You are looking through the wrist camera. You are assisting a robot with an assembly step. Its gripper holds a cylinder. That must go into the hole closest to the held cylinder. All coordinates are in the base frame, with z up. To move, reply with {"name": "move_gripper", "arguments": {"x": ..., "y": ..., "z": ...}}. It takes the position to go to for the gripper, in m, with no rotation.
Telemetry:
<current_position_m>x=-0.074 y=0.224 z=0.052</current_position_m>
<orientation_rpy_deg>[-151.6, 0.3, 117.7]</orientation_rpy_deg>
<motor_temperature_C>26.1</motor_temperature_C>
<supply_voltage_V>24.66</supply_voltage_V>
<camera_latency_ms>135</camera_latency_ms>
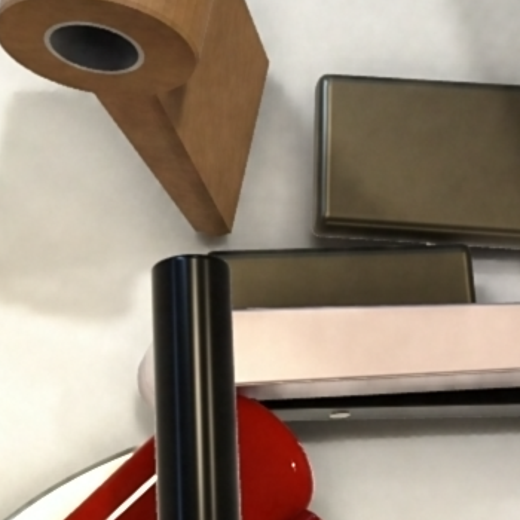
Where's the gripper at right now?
x=-0.074 y=0.224 z=0.052

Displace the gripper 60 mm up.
{"name": "move_gripper", "arguments": {"x": -0.074, "y": 0.224, "z": 0.112}}
